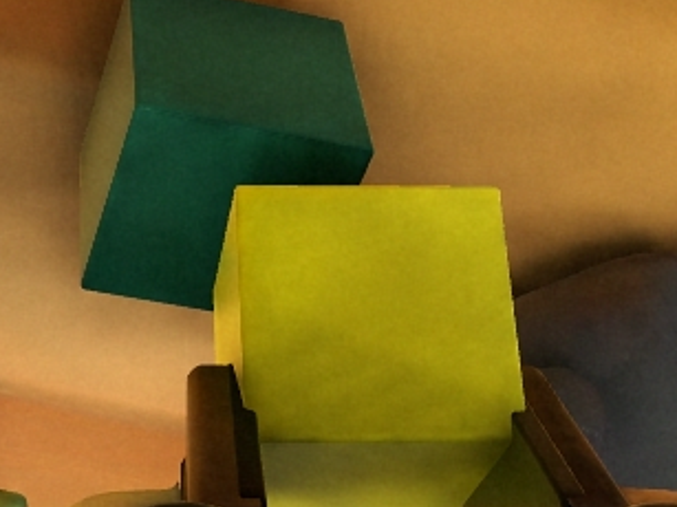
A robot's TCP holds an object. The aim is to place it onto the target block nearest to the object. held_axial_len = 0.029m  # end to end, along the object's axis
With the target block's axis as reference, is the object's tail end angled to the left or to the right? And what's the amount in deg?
Left, 5°
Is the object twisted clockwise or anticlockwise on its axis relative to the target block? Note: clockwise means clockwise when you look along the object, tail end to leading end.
Anticlockwise
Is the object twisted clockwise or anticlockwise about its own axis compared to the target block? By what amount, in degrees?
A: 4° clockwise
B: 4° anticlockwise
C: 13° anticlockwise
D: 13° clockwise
C
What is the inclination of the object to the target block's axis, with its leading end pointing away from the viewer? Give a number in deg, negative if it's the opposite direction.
-24
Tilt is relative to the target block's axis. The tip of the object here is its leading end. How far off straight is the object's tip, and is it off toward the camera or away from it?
24°, toward the camera
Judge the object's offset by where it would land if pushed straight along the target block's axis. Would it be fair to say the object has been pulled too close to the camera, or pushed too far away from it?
pulled
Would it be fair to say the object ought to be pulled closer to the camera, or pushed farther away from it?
pushed
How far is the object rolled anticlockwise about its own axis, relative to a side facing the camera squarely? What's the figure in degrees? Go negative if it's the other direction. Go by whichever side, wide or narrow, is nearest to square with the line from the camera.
-11
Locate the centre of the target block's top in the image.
[222, 224]
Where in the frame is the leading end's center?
[346, 240]
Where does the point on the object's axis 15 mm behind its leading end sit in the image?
[355, 360]
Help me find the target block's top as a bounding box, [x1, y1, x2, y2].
[77, 103, 378, 329]
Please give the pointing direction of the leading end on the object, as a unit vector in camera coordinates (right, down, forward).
[-0.01, -0.92, 0.39]
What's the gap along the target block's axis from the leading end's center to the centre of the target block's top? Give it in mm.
8 mm
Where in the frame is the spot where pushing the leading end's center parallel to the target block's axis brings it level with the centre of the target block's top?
[337, 200]
